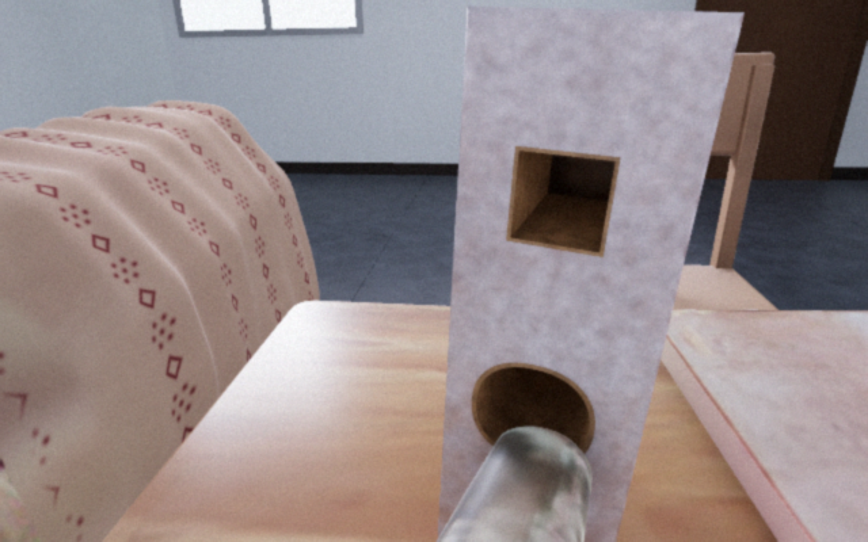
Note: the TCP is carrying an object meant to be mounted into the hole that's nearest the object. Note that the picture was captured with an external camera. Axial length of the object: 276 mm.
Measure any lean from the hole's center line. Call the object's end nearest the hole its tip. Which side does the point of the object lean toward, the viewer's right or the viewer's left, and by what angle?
The viewer's right, 2°
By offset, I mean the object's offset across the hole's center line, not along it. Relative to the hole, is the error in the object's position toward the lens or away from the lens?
Away from the lens
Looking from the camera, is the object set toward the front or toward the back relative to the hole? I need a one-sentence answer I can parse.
It is set toward the back.
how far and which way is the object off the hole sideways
6.1 mm right
